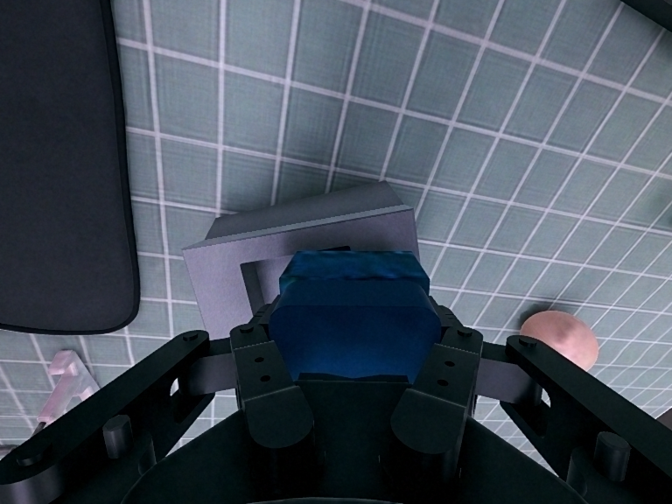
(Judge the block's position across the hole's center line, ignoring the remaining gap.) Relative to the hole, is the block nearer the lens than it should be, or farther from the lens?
Nearer
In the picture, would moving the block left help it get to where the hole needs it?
Yes
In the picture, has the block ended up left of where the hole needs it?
No
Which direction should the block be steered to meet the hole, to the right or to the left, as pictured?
It should be steered to the left.
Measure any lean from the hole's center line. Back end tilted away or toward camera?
away
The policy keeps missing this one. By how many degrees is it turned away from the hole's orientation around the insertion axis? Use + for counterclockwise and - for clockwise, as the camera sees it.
-9°
